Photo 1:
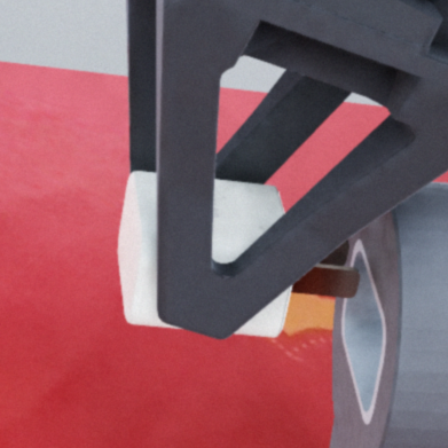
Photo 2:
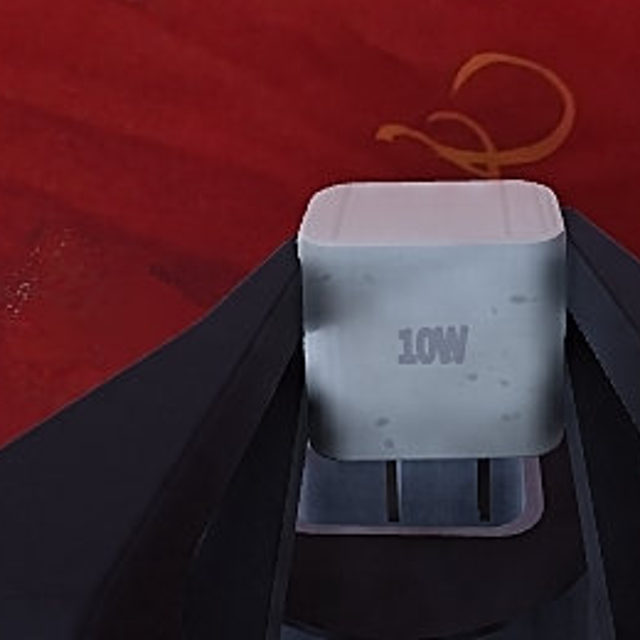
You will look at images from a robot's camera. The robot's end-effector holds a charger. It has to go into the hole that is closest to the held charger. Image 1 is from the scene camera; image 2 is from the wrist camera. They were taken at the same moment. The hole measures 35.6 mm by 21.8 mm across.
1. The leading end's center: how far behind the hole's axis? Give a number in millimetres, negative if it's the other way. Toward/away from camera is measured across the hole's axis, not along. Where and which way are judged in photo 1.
-1.7
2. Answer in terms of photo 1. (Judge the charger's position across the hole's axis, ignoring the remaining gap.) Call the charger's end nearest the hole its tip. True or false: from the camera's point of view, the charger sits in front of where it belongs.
True
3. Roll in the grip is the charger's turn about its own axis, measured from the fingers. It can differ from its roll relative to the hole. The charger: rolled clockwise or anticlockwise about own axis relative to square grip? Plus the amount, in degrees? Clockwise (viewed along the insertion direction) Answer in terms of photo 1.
clockwise, 1°
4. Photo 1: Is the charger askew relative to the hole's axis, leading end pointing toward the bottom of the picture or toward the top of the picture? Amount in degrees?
down, 2°
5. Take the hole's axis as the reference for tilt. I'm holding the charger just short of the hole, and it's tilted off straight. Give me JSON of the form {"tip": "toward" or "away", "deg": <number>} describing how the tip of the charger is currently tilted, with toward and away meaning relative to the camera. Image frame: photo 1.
{"tip": "away", "deg": 2}
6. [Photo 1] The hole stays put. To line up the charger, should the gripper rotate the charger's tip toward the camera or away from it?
Rotate the tip 2° toward the camera.
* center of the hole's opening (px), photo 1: [362, 329]
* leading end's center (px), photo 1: [352, 267]
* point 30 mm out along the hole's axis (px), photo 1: [217, 321]
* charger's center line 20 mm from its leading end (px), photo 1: [256, 258]
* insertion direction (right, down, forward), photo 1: [0.99, 0.06, 0.13]
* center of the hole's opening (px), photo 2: [410, 477]
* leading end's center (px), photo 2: [439, 509]
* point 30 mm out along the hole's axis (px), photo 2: [409, 296]
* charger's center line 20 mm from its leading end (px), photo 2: [436, 384]
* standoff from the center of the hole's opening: 3.3 mm
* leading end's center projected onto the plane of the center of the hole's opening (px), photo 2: [439, 530]
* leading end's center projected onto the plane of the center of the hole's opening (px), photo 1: [368, 268]
